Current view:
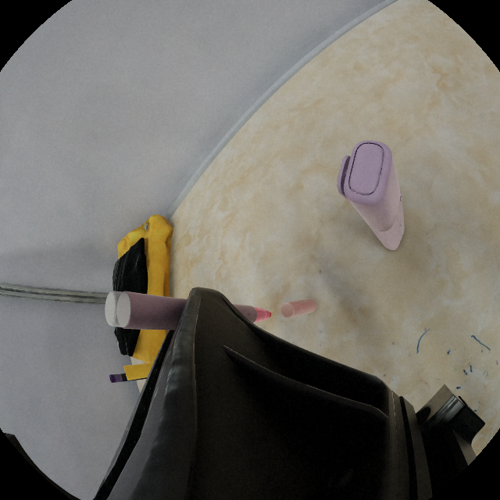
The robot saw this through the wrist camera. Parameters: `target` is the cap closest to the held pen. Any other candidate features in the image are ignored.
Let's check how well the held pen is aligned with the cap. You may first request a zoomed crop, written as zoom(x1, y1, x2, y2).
zoom(220, 280, 320, 380)
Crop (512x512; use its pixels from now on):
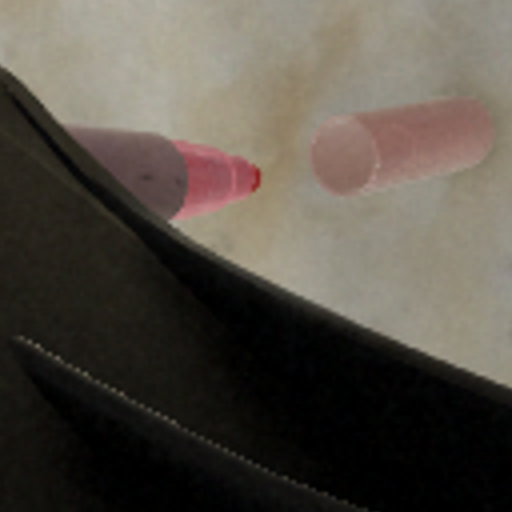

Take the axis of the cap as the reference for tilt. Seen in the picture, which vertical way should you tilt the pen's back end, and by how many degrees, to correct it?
Down, 4°

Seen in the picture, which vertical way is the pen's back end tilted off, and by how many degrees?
Up, 4°

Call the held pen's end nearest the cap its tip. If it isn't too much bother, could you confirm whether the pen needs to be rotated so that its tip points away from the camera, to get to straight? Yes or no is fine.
No

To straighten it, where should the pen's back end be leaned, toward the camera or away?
It should be leaned away from the camera.
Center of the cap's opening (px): [342, 156]
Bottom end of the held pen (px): [254, 178]
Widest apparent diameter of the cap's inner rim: 72 px
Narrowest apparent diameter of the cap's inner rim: 61 px
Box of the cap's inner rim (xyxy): [312, 121, 373, 192]
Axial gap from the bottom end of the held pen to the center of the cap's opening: 23.0 mm
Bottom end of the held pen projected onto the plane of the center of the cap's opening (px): [346, 159]
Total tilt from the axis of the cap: 11°
